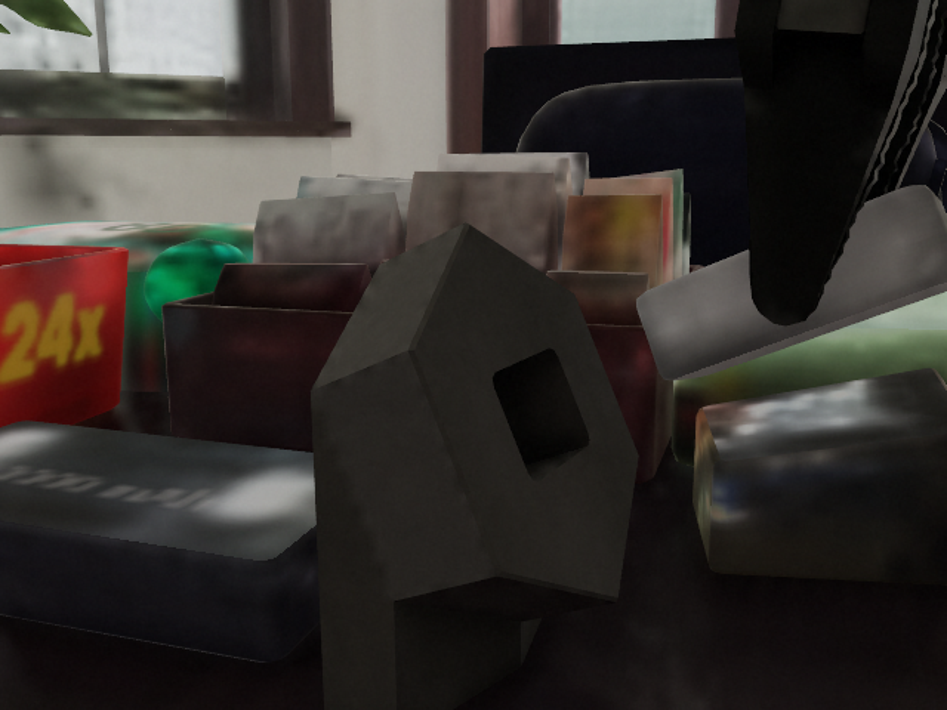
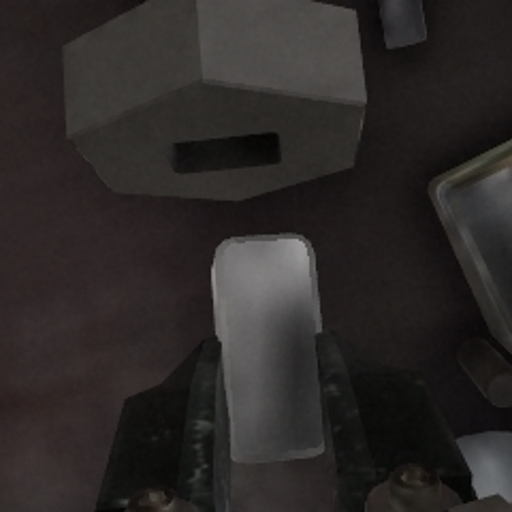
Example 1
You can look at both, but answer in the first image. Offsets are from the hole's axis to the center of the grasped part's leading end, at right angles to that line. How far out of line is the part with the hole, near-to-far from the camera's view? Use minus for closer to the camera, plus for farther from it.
+5.6 mm

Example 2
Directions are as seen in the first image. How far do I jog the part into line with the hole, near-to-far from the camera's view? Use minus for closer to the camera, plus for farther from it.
-5.6 mm

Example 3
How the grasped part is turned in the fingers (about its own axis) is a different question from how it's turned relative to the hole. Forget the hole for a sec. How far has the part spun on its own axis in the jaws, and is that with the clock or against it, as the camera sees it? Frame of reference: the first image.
8 degrees with the clock

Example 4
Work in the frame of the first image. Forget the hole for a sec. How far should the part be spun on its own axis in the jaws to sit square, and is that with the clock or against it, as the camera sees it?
8 degrees against the clock

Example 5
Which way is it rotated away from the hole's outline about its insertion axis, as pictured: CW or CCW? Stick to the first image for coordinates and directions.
CW

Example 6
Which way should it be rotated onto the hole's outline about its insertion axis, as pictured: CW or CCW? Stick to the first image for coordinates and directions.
CCW

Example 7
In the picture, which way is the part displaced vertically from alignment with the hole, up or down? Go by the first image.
Up
